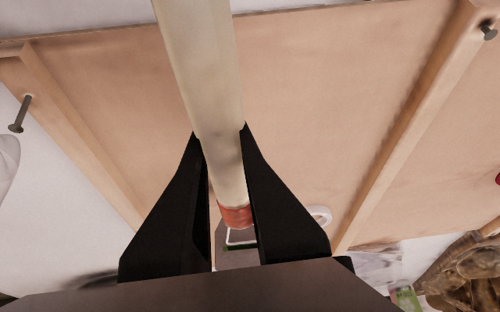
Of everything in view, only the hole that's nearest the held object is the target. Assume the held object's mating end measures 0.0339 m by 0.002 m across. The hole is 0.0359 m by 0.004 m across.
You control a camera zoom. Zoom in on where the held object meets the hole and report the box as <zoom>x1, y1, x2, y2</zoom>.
<zoom>210, 170, 310, 270</zoom>
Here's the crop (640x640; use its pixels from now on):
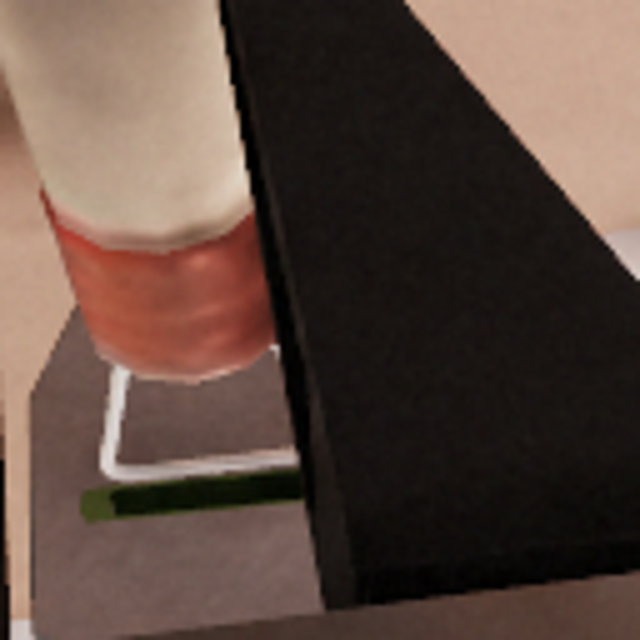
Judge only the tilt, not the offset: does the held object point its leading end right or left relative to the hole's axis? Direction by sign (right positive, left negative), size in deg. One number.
1
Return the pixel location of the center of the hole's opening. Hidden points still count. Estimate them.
(235, 491)
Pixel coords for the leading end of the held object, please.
(227, 465)
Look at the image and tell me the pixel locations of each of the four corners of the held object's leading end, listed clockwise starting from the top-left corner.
(120, 471), (333, 447), (335, 460), (121, 484)
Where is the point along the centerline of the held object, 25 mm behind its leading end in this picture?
(212, 398)
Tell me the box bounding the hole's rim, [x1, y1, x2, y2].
[106, 465, 364, 517]
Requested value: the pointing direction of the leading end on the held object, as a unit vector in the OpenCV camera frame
[0.06, 0.57, 0.82]
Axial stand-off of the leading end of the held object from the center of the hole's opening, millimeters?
8 mm
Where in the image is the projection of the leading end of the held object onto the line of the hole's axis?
(231, 471)
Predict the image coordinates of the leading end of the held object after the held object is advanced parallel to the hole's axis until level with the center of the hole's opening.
(231, 486)
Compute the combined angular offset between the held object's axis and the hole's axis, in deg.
1
